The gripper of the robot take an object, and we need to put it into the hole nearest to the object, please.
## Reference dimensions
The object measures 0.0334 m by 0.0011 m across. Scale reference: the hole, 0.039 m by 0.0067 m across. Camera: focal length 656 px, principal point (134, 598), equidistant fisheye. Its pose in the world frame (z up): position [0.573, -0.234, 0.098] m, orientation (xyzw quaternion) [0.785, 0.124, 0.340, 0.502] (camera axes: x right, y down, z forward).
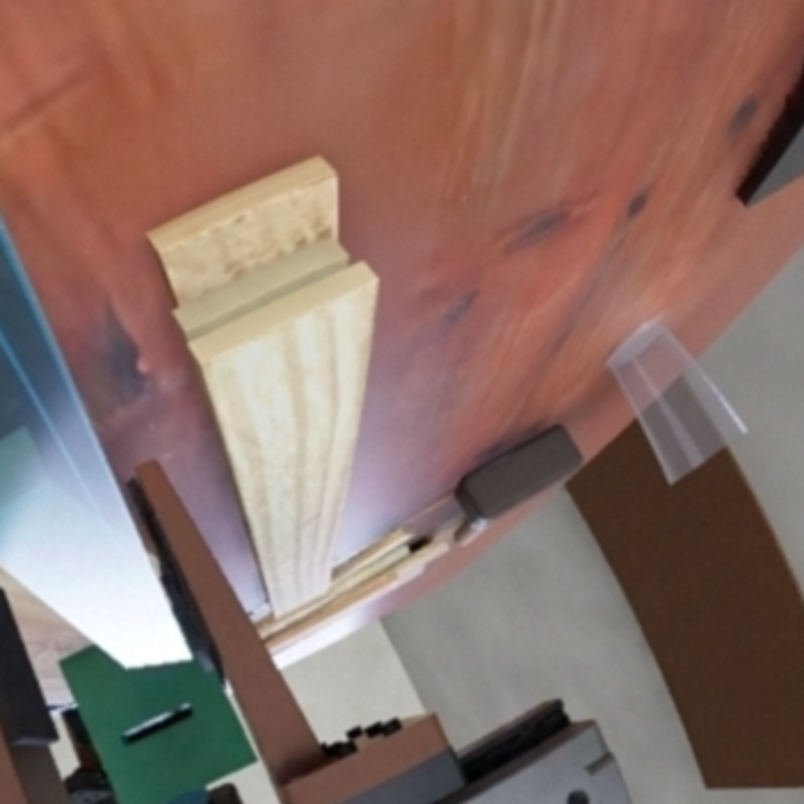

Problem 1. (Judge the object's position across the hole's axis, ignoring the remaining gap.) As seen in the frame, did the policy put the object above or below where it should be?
Above

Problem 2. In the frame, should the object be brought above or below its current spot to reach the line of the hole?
Below

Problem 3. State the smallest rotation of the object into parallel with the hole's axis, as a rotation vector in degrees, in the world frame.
[0, 0, 1]

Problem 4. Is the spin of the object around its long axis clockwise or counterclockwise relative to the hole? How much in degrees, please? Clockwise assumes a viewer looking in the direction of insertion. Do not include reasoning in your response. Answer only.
18° clockwise

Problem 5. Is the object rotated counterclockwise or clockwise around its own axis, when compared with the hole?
Clockwise

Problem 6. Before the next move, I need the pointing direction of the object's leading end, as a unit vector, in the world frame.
[0.71, -0.71, 0.00]

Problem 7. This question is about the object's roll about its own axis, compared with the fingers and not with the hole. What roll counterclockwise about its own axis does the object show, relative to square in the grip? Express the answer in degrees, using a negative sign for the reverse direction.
-16
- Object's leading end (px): (158, 662)
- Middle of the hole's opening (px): (156, 725)
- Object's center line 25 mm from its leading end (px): (153, 655)
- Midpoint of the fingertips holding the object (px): (56, 539)
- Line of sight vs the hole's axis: 7°
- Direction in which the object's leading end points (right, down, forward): [0.14, 0.22, 0.96]

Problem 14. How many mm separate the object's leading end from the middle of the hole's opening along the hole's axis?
Unclear when looking along the axis: roughly 0 to 9 mm. A look from the side would help.
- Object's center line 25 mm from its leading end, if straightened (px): (152, 655)
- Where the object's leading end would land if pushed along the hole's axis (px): (159, 662)
